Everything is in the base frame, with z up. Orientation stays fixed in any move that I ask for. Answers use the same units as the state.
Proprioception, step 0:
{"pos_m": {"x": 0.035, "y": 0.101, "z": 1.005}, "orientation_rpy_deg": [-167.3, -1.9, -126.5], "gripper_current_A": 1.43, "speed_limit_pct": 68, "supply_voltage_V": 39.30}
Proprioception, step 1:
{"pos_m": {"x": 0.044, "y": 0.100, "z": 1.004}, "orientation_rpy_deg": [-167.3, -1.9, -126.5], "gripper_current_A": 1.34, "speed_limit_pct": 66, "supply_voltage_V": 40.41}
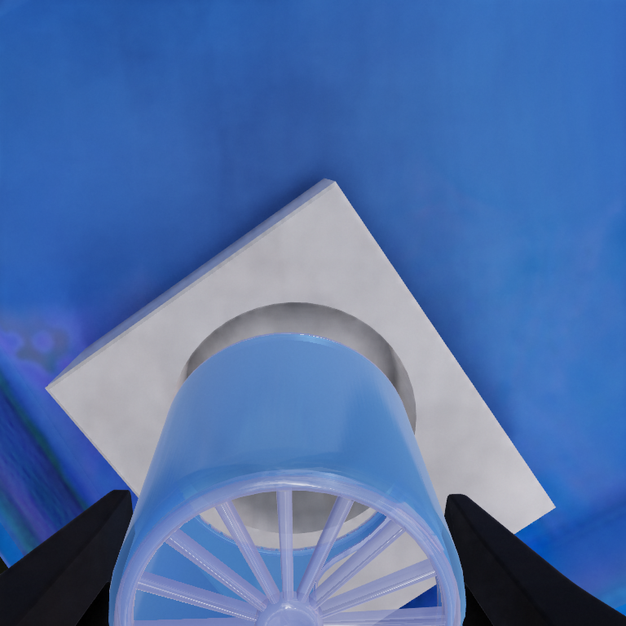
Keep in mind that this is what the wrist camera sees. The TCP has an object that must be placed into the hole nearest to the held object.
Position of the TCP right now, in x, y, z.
{"x": 0.044, "y": 0.100, "z": 1.004}
